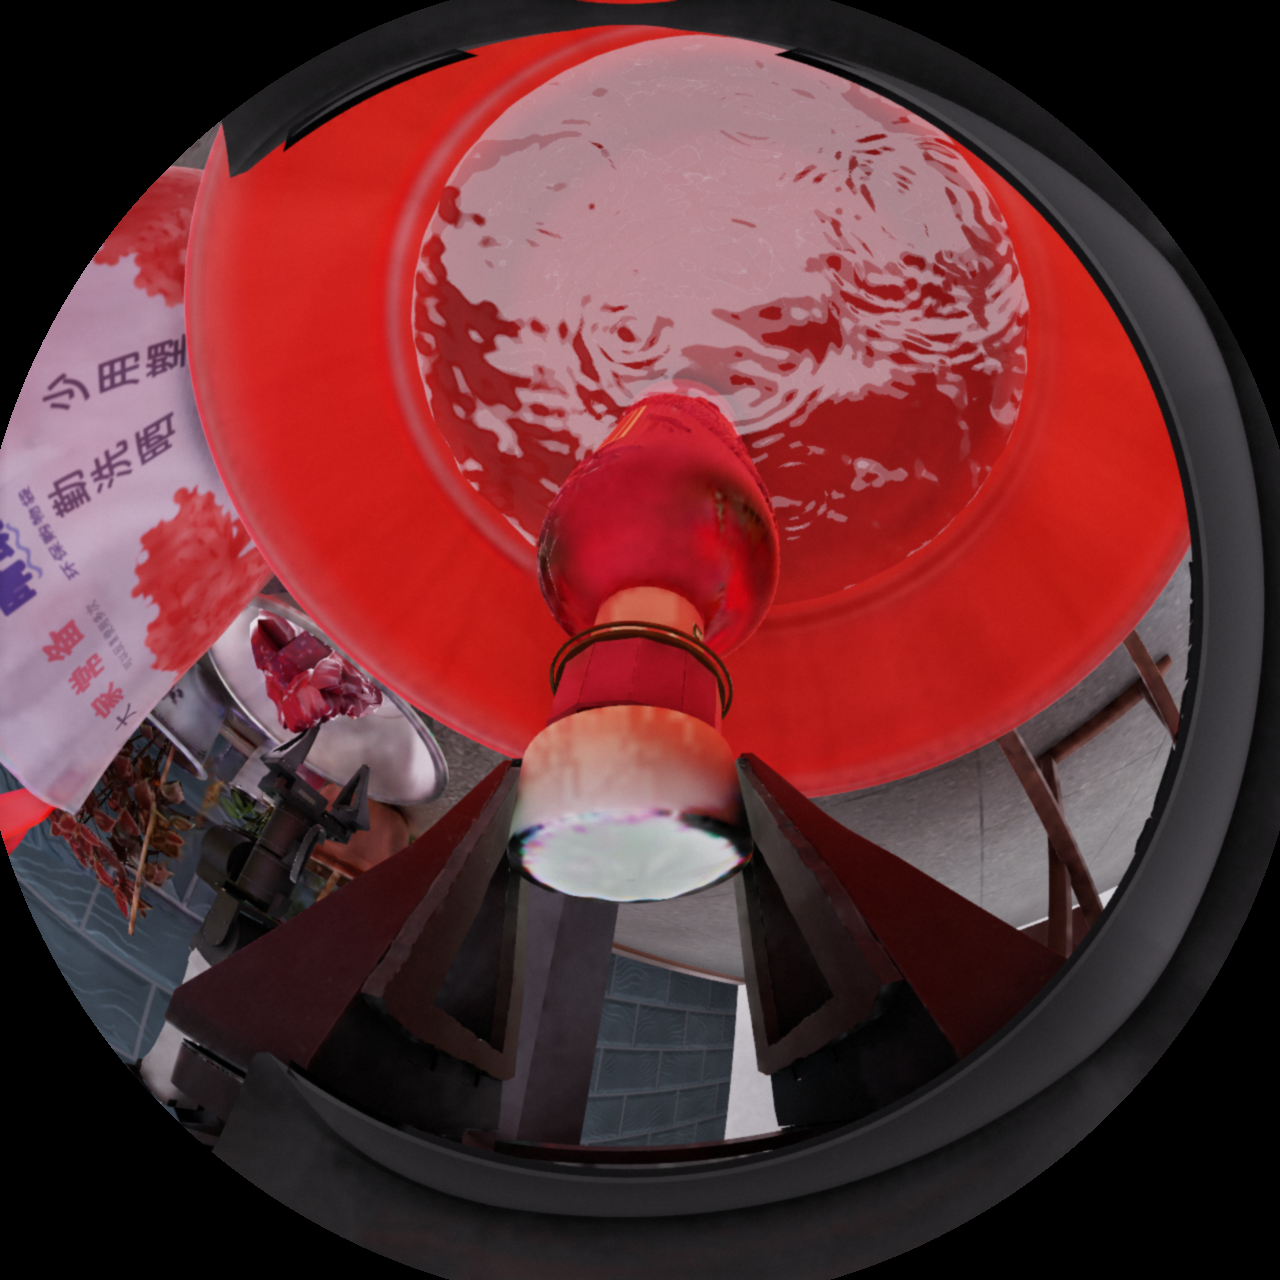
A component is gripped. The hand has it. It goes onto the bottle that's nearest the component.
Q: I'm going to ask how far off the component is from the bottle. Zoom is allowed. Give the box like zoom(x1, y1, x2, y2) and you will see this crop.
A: zoom(480, 640, 780, 940)
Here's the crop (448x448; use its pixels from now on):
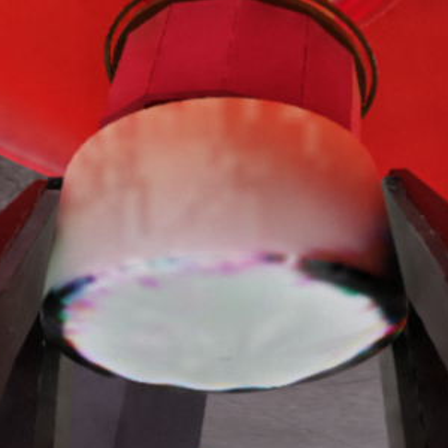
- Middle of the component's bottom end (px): [221, 199]
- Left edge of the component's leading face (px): [64, 190]
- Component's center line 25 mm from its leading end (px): [224, 361]
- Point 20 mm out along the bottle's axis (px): [203, 299]
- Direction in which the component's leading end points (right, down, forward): [-0.03, -0.64, 0.77]
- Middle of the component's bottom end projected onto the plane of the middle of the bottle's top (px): [225, 176]
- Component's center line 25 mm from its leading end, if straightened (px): [194, 362]
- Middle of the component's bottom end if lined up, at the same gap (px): [220, 200]

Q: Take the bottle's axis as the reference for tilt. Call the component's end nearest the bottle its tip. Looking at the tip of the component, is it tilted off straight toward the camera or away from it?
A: Away

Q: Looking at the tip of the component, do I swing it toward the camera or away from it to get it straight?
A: Toward

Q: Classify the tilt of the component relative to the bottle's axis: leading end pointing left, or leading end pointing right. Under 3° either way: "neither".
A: Left
